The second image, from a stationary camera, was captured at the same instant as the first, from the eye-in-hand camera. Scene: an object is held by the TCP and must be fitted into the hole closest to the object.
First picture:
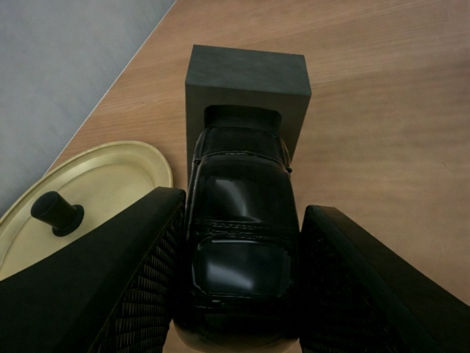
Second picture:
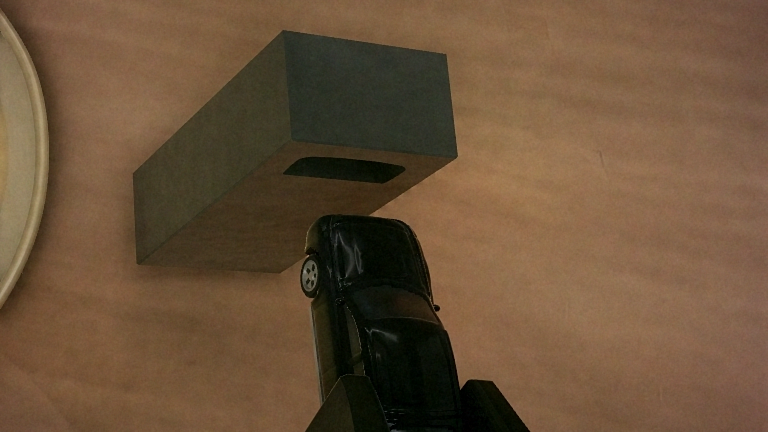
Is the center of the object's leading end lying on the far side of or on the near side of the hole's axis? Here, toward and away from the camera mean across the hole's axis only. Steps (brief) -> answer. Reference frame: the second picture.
The second picture: leading end at (359, 218), hole at (346, 169)
The first picture: leading end at (241, 134), hole at (242, 120)
Let g be the gap along the axis, d the offset away from the second picture's camera, and s the offset to the right in the second picture
s ≈ 2.0 mm
In the second picture it looks 11.3 mm out along the axis: 0.94 g + 0.34 d = 11.3
In the first picture it looks 4.6 mm out along the axis: 0.63 g + 0.71 d - 0.33 s = 4.6
Solving: g = 13.8 mm, d = -4.8 mm
So: Near side

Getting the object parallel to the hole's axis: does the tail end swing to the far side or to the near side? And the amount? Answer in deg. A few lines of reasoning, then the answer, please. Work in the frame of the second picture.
If it were straight, the object would be seen about 72° from end-on
It's seen about 67° from end-on
Its tail end leans 72 - 67 = 5° to the near side, so its leading end points to the far side
So: 5° to the far side

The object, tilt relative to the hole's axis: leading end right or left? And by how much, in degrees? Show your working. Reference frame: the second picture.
Leading end at (359, 218)
30 mm back along its center line: (377, 341)
If it were straight, that would be at (371, 345)
The difference has a component of 6.1 px right
At about 4.49 px/mm, that's 6.1 / 4.49 = 1.4 mm
Its tail end leans asin(1.4 / 30) = 3° that way, so its leading end points left
So: 3° left
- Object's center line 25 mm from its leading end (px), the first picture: (240, 187)
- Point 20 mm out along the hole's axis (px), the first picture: (241, 159)
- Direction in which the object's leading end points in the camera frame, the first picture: [0.03, -0.68, 0.74]
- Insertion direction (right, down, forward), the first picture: [0.03, -0.74, 0.67]
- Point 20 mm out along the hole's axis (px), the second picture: (353, 250)
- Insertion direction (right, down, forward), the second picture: [-0.09, -0.95, 0.31]
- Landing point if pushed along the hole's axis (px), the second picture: (354, 161)
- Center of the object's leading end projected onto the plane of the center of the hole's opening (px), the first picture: (242, 109)

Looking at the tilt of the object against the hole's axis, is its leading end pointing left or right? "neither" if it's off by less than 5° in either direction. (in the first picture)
neither

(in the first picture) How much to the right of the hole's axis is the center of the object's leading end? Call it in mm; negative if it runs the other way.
-0.2
